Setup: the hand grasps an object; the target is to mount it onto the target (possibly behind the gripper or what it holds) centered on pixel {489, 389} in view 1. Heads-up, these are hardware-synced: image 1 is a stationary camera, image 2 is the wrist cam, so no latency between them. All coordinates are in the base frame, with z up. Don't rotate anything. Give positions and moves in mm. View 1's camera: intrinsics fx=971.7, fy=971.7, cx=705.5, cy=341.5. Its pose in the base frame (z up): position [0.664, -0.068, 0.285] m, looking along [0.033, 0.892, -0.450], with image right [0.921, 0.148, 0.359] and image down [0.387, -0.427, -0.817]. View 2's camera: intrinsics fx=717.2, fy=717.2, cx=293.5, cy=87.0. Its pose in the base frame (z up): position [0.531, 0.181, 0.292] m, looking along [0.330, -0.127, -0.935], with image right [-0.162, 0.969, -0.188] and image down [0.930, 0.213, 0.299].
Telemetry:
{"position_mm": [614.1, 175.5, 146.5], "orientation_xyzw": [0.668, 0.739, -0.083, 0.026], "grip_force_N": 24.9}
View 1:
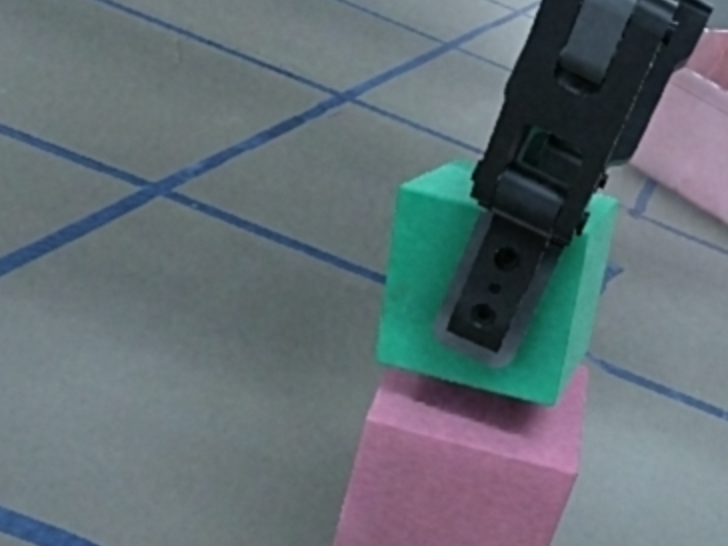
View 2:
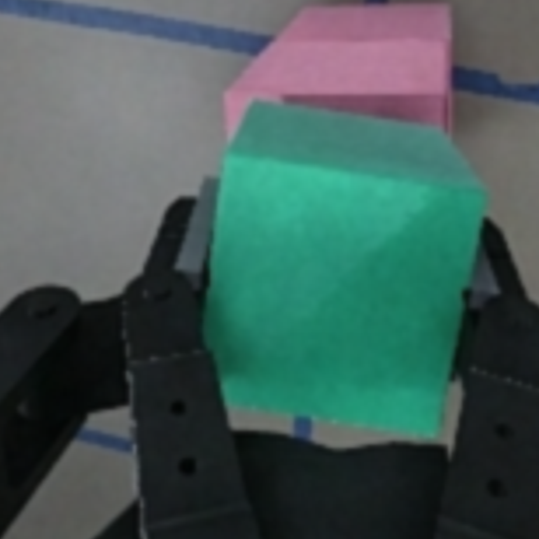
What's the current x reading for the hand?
614.1
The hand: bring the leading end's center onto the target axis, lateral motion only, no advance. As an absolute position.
[617.0, 175.6, 146.5]
